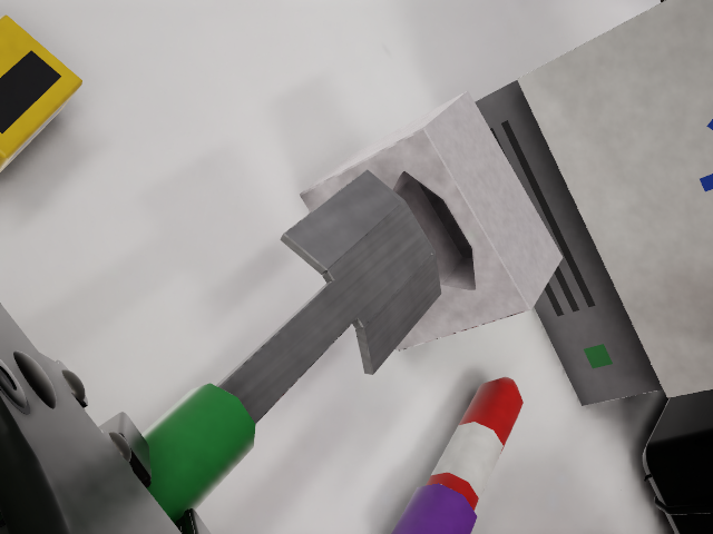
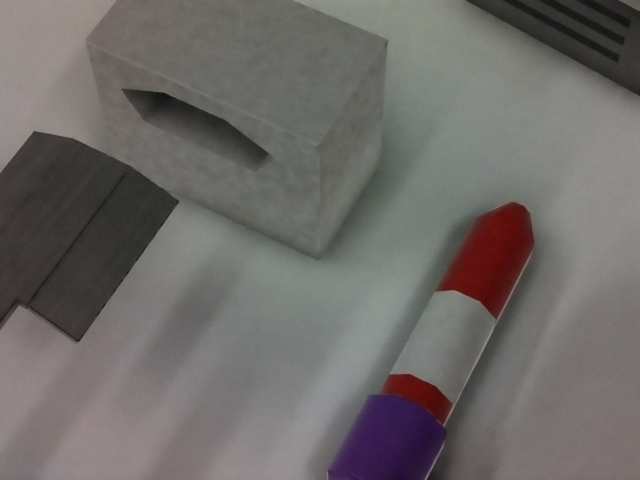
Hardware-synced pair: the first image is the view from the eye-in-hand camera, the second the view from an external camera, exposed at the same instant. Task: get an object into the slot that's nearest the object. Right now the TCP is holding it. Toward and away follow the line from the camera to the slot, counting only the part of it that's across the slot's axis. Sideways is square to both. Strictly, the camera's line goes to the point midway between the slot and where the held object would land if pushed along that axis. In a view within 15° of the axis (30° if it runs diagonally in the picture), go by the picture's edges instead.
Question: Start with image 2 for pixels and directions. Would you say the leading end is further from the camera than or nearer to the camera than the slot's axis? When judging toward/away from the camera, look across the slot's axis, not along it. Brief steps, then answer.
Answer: Image 2: leading end at (106,168), slot at (196,126)
Image 1: leading end at (400,234), slot at (435,233)
Let g be the gap along the axis, d the offset away from image 2's camera, and s the offset to the right in image 2
s ≈ -10.7 mm
In image 2 it looks 18.9 mm out along the axis: 0.89 g + 0.46 d + 0.01 s = 18.9
In image 1 it looks -6.5 mm across the axis (right is positive): -0.71 d + 0.7 s = -6.5
Solving: g = 22.1 mm, d = -1.4 mm
So: nearer
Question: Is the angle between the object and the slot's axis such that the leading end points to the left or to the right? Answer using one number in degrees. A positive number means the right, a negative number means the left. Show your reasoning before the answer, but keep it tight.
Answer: Leading end at (106,168)
30 mm back along its center line: (26,274)
If it were straight, that would be at (27,274)
The difference has a component of 1.4 px to the left
At about 4.87 px/mm, that's 1.4 / 4.87 = 0.3 mm
Its back end leans asin(0.3 / 30) = 1° that way, so its leading end points to the right
So: 1
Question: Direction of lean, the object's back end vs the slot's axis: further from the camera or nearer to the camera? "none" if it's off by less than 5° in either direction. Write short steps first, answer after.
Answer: Leading end at (106,168)
30 mm back along its center line: (26,274)
If it were straight, that would be at (27,274)
The difference has a component of 0.8 px further from the camera
At about 1.53 px/mm, that's 0.8 / 1.53 = 0.5 mm
Its back end leans asin(0.5 / 30) = 1° that way, so its leading end points nearer to the camera
So: none
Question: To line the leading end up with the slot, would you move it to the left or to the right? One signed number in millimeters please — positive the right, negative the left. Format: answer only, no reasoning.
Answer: 10.7
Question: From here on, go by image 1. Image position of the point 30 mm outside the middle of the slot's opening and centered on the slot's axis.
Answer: (389,284)
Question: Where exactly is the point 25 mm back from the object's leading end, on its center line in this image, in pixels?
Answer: (353,280)
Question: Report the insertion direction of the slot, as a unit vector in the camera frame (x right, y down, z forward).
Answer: [0.47, -0.47, 0.75]
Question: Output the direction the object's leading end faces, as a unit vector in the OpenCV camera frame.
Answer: [0.49, -0.46, 0.74]
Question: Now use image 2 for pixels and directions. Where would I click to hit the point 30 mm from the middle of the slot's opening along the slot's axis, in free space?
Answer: (125,226)
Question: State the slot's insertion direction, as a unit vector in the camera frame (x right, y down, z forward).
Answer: [0.47, -0.76, 0.45]
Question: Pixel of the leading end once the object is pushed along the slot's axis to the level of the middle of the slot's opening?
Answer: (160,96)
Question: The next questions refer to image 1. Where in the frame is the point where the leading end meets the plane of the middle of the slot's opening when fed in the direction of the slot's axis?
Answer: (435,199)
